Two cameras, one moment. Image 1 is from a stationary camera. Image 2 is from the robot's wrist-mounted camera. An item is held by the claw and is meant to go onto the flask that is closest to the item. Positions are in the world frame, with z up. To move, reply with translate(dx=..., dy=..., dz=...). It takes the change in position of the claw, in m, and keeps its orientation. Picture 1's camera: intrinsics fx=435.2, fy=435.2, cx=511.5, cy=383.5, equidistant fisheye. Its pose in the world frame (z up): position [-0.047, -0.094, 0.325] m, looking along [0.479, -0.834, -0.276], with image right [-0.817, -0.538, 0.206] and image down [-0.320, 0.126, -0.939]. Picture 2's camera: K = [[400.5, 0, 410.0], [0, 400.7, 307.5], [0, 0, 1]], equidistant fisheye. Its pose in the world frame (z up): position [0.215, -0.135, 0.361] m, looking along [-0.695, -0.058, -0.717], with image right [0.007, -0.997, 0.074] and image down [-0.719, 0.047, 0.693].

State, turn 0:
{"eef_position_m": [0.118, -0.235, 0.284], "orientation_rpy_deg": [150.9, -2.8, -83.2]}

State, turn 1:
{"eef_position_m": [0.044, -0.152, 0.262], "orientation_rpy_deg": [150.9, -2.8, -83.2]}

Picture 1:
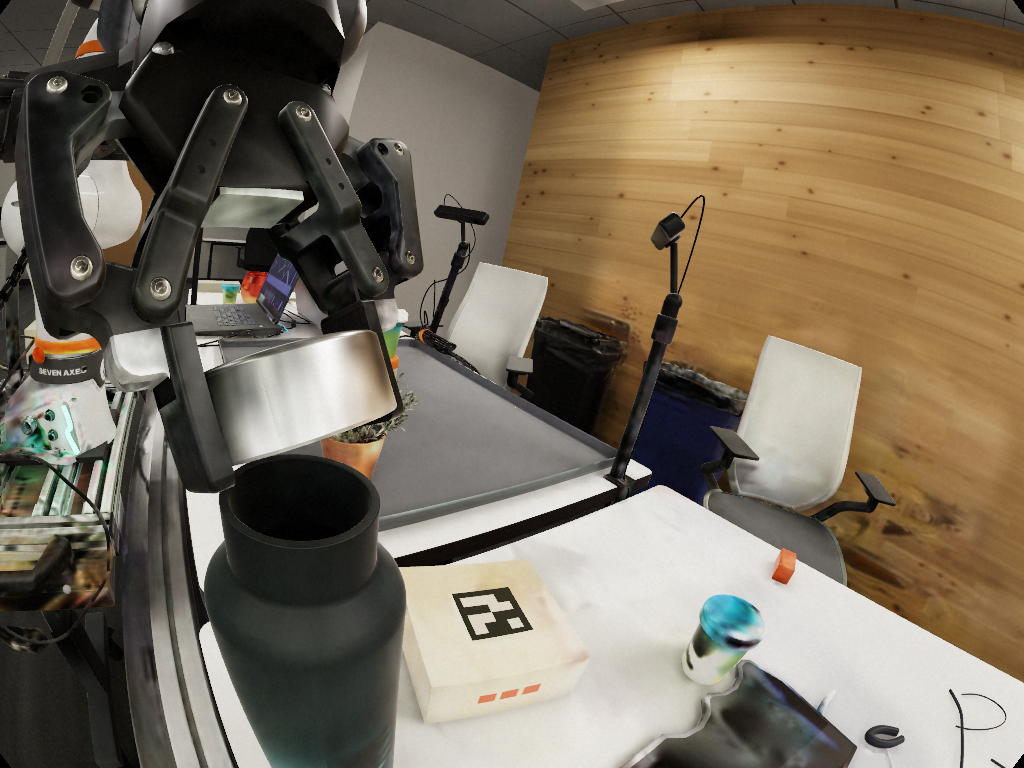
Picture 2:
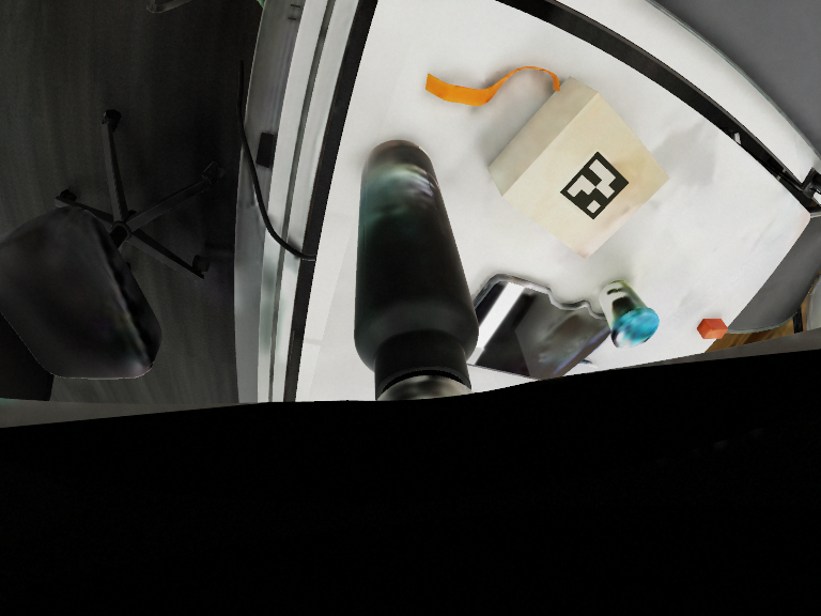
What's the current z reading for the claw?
0.262 m

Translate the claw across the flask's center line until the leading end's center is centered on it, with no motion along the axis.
translate(dx=0.000, dy=0.000, dz=0.000)

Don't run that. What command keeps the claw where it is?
translate(dx=0.000, dy=0.000, dz=0.000)

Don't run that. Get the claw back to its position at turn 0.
translate(dx=0.074, dy=-0.083, dz=0.022)
